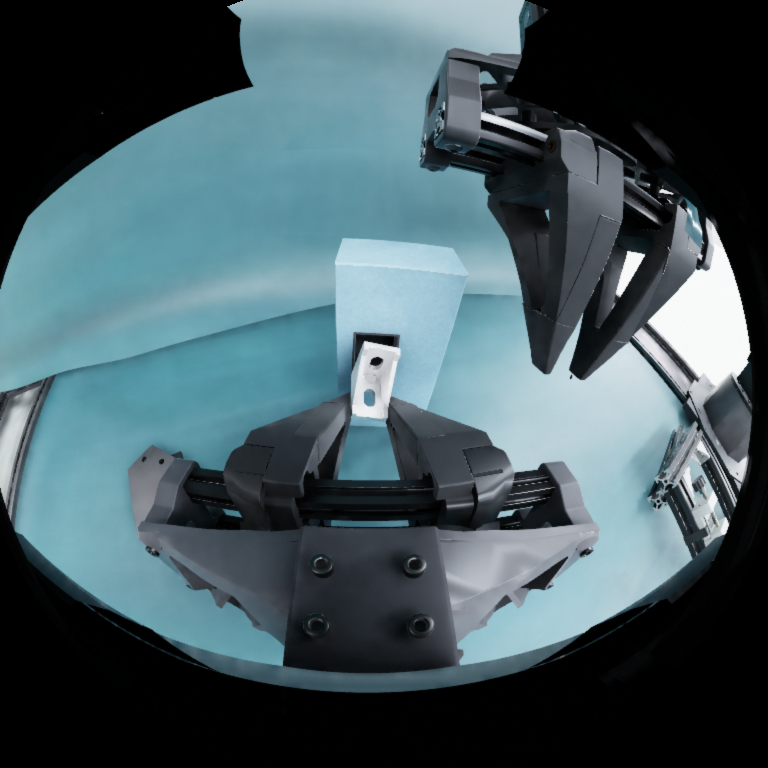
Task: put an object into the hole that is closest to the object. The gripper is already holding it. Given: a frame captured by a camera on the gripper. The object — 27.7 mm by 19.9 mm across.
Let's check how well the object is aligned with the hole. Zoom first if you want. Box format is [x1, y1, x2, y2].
[290, 300, 420, 430]
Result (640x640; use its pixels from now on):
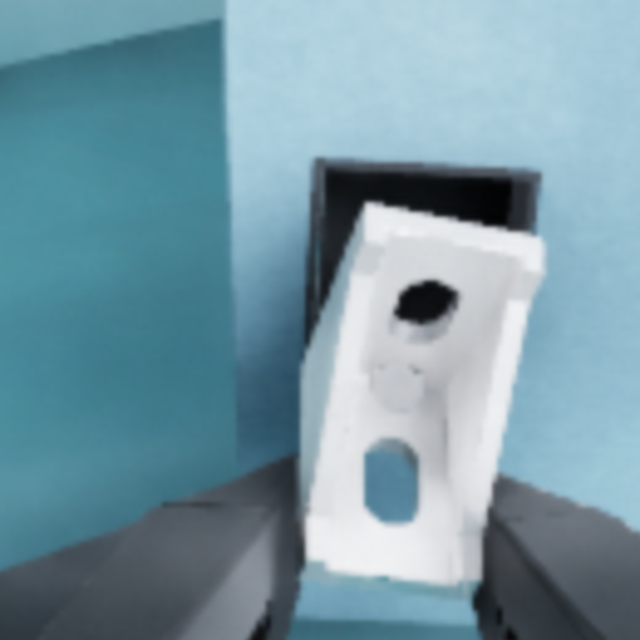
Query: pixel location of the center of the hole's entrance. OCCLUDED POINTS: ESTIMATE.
(416, 282)
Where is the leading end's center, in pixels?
(418, 302)
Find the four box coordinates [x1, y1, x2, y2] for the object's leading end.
[302, 201, 548, 388]
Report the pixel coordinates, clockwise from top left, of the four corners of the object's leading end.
(358, 201), (548, 237), (469, 388), (302, 362)
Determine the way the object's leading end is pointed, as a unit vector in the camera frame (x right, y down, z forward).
[-0.02, -0.83, 0.56]
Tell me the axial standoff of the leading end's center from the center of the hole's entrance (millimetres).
5.9 mm
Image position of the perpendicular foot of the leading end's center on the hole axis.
(416, 320)
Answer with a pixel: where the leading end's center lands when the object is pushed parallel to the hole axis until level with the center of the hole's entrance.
(418, 265)
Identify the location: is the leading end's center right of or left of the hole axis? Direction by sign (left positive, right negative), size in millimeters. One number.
-0.2
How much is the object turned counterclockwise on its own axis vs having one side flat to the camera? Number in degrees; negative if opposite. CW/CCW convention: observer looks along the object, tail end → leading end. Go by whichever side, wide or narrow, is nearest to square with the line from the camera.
-15
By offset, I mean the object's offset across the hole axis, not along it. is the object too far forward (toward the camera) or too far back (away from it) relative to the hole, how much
too far forward, 2.6 mm
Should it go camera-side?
No.
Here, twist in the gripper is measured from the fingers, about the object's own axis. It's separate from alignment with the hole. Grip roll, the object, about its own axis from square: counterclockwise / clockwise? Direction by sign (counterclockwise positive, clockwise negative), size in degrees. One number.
-14
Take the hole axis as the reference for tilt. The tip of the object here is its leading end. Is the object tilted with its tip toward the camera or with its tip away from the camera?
It's tilted 8° with its tip toward the camera.
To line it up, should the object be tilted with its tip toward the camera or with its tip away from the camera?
Tilt it 8° with its tip away from the camera.
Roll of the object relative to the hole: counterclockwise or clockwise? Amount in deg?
clockwise, 11°
